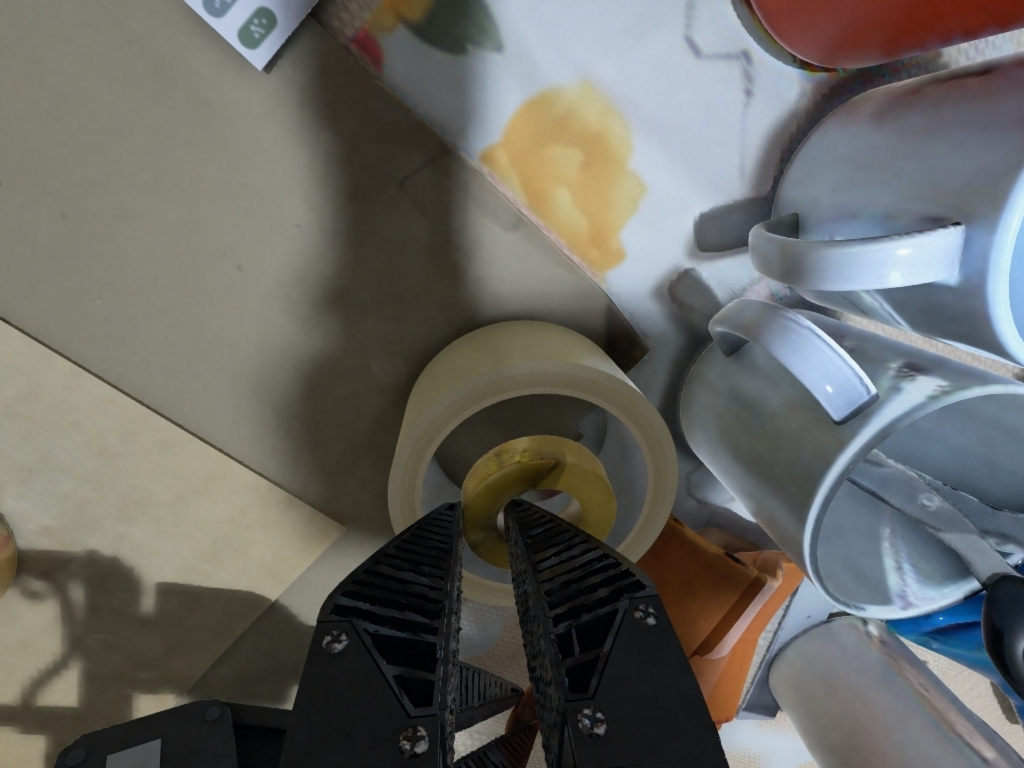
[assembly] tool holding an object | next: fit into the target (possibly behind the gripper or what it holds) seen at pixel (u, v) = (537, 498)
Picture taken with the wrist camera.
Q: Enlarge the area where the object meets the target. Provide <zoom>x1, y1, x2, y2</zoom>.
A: <zoom>260, 250, 660, 650</zoom>
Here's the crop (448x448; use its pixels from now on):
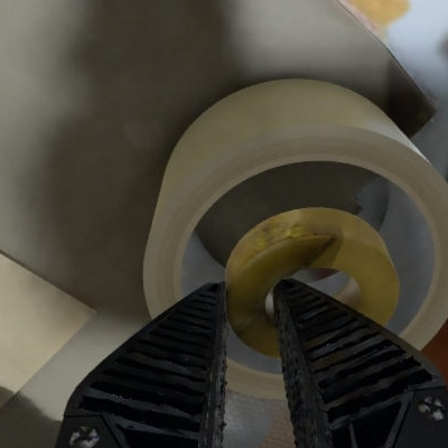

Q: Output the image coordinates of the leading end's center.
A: [307, 272]

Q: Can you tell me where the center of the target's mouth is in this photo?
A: [310, 277]

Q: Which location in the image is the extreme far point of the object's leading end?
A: [321, 326]

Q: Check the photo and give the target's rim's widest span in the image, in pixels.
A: 257 px

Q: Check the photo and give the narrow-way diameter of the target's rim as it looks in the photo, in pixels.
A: 211 px

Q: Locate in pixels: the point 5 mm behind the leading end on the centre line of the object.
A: [310, 285]

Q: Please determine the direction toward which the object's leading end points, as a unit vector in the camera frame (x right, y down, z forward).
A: [-0.10, -0.51, 0.85]

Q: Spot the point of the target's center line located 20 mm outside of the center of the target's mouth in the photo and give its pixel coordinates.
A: [321, 324]

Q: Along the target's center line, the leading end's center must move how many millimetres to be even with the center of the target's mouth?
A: 4 mm

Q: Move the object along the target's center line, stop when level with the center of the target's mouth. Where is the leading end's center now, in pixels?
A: [305, 264]

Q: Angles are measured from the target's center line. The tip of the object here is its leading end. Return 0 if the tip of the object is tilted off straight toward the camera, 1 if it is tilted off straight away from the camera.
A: 0

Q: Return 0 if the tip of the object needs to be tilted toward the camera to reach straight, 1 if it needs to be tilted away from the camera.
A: 1

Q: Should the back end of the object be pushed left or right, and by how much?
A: Right, 2°

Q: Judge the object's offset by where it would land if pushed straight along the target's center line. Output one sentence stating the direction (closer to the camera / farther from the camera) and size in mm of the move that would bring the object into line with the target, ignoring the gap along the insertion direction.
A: Move it 5 mm farther from the camera.

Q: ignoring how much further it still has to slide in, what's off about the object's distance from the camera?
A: it's too close
